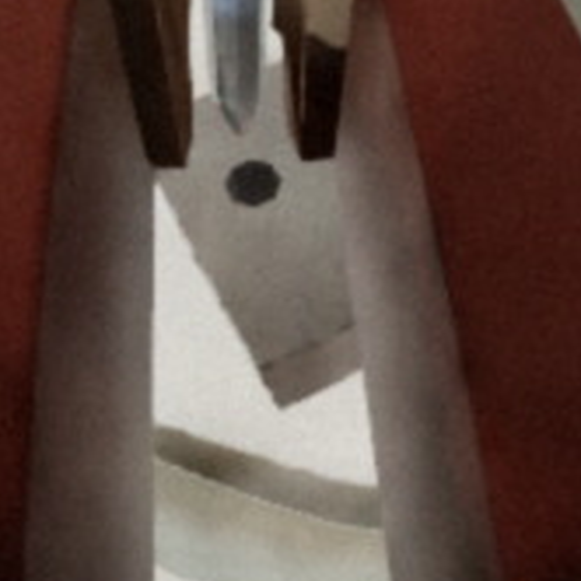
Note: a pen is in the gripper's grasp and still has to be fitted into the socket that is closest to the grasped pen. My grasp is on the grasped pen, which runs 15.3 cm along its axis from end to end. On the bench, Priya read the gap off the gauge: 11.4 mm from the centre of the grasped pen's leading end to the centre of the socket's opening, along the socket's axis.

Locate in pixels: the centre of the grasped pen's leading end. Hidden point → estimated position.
(240, 132)
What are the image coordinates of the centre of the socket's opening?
(253, 183)
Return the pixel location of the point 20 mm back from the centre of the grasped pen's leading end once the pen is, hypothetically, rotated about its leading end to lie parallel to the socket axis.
(219, 53)
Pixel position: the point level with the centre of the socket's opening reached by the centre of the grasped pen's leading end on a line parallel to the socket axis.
(251, 169)
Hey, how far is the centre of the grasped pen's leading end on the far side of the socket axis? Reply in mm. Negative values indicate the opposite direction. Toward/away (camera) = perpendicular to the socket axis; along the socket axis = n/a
+2.8
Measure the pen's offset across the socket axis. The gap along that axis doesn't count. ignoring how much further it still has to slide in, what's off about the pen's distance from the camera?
it's too far
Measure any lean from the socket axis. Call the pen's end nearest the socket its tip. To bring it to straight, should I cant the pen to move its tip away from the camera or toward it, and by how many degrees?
Tip toward the camera, 10°
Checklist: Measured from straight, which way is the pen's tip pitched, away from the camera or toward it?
The tip is pitched 10° away from the camera.
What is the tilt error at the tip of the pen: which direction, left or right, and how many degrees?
Left, 5°
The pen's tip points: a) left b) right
a
